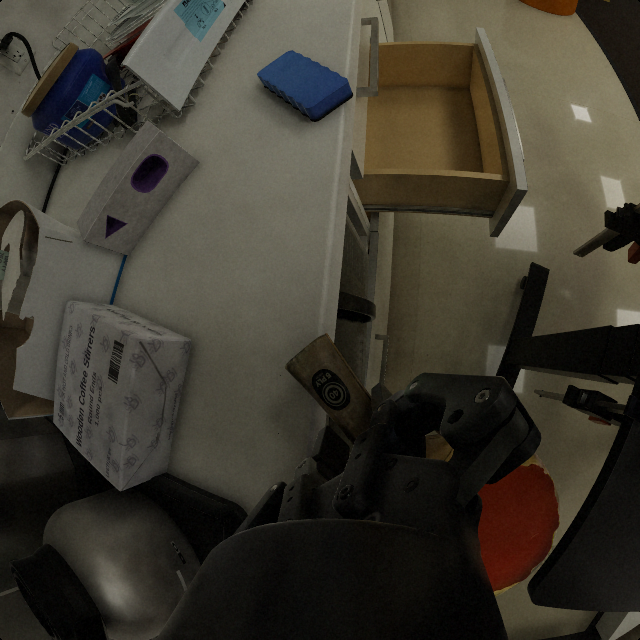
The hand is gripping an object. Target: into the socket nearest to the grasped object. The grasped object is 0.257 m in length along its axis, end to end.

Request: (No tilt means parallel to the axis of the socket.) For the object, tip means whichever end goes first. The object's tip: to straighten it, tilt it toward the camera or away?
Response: Away, by 7°.

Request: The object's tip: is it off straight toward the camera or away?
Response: Toward, by 7°.

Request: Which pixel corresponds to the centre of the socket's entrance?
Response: [149, 173]

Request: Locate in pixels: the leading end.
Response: [305, 349]

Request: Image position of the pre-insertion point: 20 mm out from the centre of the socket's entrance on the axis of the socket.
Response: [156, 181]

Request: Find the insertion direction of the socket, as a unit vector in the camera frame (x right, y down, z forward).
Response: [-0.67, -0.68, 0.28]

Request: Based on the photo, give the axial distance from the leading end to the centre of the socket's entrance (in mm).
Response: 242.7

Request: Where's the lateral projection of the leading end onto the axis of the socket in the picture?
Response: [305, 349]

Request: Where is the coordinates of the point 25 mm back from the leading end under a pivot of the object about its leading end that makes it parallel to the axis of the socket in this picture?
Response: [332, 379]

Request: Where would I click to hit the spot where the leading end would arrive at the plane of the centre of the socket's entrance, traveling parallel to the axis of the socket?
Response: [149, 173]
